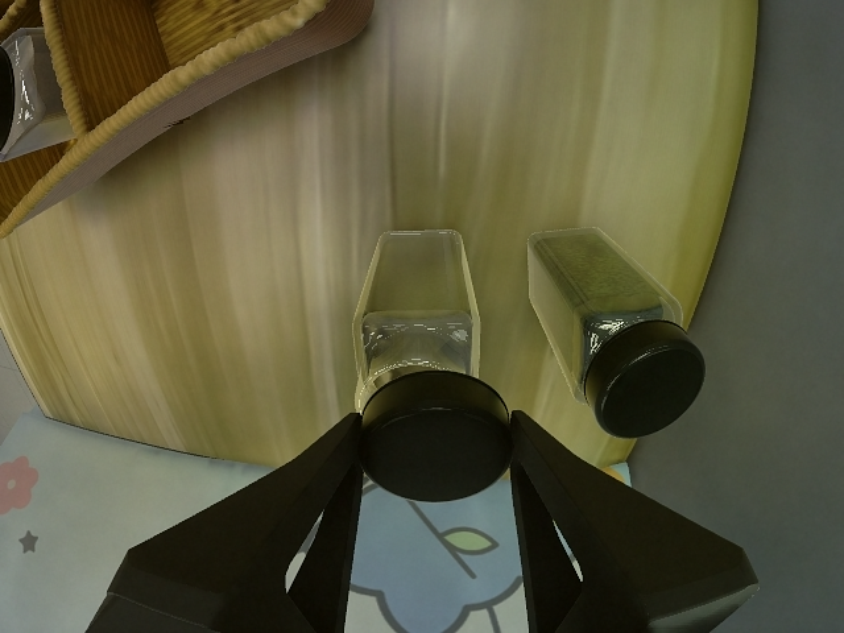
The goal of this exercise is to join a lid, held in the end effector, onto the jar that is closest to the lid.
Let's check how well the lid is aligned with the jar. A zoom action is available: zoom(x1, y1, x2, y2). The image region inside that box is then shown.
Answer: zoom(320, 280, 590, 550)
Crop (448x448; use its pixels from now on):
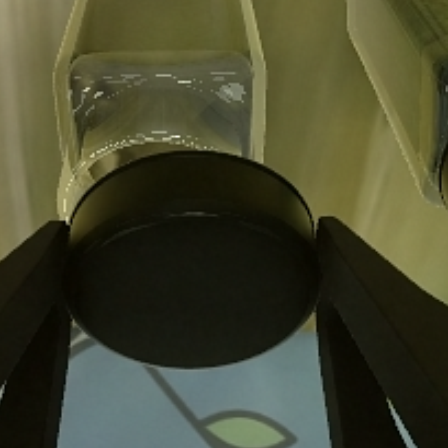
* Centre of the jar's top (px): [159, 213]
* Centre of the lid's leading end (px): [191, 245]
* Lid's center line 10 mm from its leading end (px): [192, 287]
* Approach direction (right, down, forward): [0.01, -0.51, 0.86]
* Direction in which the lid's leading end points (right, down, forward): [0.01, -0.50, 0.87]
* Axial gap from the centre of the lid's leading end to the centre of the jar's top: 6 mm
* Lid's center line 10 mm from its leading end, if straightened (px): [191, 288]
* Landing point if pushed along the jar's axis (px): [190, 221]
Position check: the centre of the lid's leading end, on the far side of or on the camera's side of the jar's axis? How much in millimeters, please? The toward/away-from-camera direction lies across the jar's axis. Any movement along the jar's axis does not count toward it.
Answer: Far side, 2 mm
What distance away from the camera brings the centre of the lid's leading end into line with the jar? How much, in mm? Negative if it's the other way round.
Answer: -2
